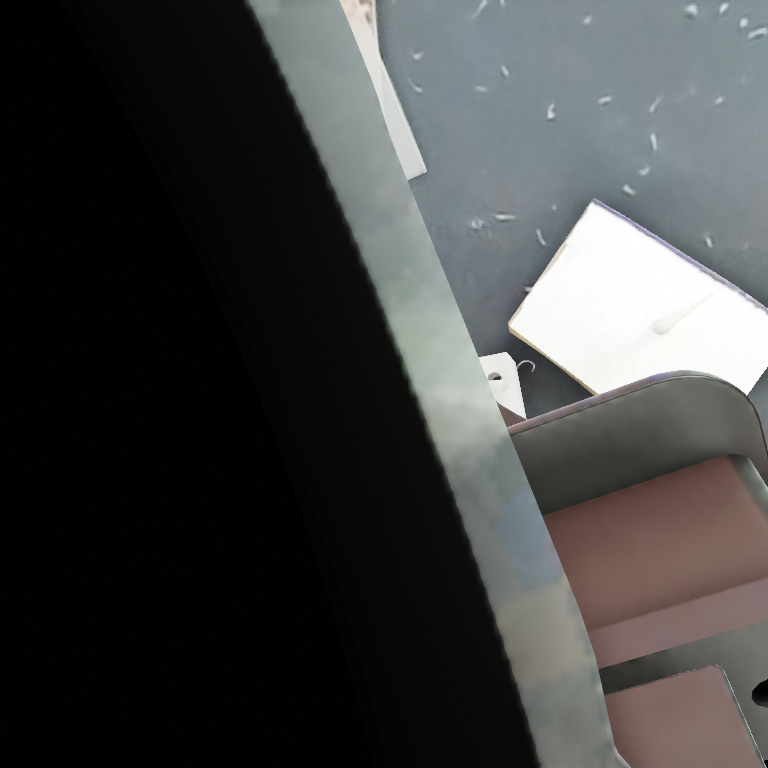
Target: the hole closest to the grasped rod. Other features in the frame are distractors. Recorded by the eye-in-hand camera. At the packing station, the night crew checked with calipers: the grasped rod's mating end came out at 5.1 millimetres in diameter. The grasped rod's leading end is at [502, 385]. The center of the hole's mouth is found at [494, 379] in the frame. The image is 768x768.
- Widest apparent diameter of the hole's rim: 15 px
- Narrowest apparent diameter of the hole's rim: 15 px
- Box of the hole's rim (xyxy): [486, 372, 501, 387]
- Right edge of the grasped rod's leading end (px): [509, 385]
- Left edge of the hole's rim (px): [486, 379]
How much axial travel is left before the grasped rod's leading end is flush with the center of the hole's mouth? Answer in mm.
Can't tell exactly when looking along the axis: roughly 0 to 9 mm. A side view would settle it.
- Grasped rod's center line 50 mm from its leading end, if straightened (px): [488, 373]
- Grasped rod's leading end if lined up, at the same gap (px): [494, 379]
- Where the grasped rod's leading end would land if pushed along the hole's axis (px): [503, 385]
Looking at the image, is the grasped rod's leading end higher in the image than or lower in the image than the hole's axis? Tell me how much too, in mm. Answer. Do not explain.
Lower, 2.6 mm
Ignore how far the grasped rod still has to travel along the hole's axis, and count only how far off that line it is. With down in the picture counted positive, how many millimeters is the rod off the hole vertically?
2.6 mm
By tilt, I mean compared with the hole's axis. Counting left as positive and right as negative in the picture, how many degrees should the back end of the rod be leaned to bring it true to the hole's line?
1.8°
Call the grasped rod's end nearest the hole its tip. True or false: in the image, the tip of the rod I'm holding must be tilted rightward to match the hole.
True
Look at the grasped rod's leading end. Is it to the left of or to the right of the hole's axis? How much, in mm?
Right, 3.6 mm
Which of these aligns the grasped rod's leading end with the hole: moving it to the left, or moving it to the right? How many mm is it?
Left, 3.6 mm
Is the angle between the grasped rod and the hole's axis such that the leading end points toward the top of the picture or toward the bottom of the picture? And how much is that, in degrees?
Up, 5.9 degrees
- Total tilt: 6.1 degrees
